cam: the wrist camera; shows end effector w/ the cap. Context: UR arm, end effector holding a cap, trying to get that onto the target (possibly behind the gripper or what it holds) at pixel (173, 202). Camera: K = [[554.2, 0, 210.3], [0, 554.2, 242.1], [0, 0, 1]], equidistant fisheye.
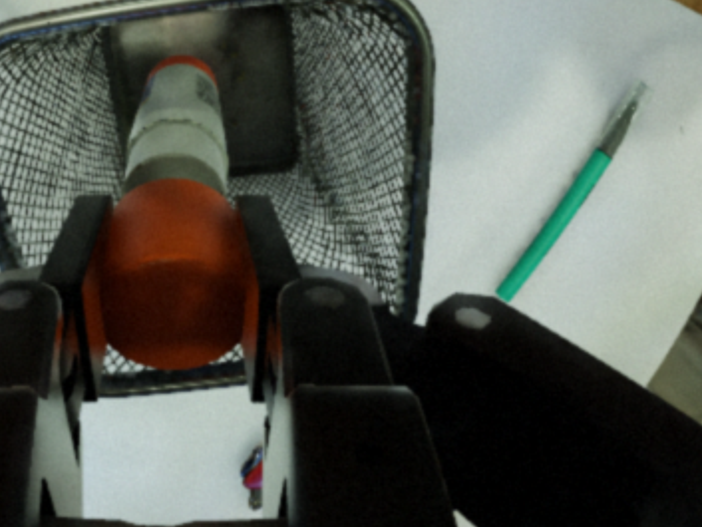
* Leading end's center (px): [173, 235]
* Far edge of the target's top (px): [170, 248]
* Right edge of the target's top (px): [227, 206]
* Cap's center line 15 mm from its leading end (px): [172, 282]
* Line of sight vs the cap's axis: 35°
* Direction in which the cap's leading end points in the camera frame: [-0.04, -0.59, 0.81]
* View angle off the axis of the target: 27°
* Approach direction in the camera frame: [-0.03, -0.52, 0.86]
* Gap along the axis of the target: 12 mm
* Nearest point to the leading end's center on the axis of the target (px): [171, 228]
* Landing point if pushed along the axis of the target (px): [175, 209]
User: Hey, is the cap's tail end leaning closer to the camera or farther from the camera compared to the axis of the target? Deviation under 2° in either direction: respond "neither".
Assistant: Farther
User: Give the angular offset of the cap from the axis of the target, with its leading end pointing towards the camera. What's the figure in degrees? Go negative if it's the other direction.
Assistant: 5
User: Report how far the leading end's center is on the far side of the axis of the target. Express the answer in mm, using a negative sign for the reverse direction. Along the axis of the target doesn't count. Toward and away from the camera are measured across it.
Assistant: 2
